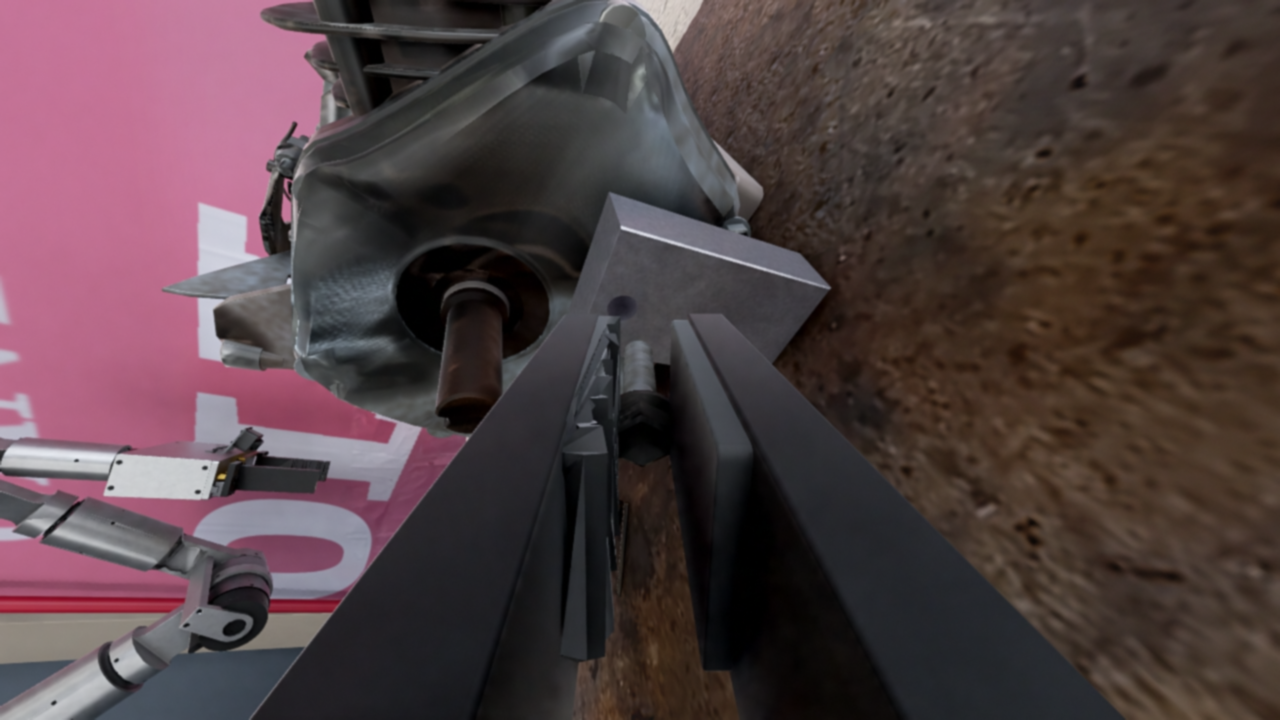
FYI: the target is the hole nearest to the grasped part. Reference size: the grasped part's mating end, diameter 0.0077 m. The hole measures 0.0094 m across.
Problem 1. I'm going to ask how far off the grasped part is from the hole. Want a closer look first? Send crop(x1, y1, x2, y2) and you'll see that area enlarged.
crop(520, 260, 720, 460)
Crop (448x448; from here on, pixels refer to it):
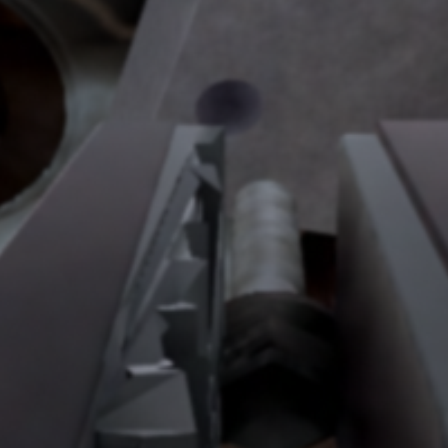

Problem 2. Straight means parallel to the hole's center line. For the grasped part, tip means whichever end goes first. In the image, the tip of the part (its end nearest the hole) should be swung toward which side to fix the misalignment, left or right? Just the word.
left

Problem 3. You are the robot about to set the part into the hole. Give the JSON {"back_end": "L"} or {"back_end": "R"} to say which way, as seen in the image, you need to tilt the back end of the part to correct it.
{"back_end": "R"}

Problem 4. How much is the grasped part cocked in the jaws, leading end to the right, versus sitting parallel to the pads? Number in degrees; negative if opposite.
0

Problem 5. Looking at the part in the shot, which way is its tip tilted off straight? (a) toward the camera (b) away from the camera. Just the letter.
b

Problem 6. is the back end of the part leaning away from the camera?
no
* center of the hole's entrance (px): [229, 108]
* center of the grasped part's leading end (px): [264, 209]
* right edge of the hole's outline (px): [263, 99]
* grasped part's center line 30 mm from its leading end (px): [270, 361]
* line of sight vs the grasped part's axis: 28°
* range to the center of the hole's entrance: 13.0 cm
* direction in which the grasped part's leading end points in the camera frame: [-0.02, -0.48, 0.88]
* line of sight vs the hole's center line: 38°
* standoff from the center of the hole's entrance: 21 mm
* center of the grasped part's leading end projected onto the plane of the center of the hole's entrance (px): [235, 106]
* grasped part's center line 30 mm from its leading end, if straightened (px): [321, 416]
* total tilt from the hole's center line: 18°
